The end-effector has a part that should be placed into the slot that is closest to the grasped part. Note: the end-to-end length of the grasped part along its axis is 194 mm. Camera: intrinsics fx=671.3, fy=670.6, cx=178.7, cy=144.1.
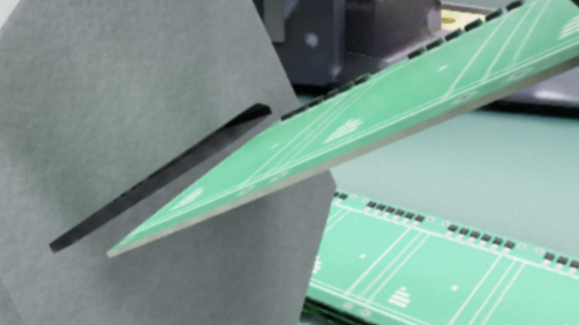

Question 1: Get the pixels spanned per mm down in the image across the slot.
3.9
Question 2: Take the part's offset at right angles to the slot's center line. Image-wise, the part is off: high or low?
Low
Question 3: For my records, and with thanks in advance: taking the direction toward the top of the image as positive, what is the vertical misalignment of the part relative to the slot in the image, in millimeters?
-3.7 mm
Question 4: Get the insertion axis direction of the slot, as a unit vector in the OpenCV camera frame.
[-0.62, 0.20, 0.76]
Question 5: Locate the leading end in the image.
[208, 175]
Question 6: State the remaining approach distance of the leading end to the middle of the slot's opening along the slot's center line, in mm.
9.5 mm
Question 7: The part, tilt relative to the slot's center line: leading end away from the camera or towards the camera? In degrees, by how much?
9° towards
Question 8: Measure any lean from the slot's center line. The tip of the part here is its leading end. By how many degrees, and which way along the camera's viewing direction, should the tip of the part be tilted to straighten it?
9° away from the camera
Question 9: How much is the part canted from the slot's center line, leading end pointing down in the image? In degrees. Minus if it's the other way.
8
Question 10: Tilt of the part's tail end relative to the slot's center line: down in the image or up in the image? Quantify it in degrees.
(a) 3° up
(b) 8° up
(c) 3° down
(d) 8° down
b
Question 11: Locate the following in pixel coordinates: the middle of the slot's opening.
[178, 168]
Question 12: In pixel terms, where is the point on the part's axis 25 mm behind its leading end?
[289, 138]
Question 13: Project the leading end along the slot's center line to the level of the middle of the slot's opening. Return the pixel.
[184, 182]
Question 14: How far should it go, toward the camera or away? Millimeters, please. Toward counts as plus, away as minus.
+0.7 mm
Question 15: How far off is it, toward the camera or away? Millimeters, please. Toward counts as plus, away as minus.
-0.7 mm
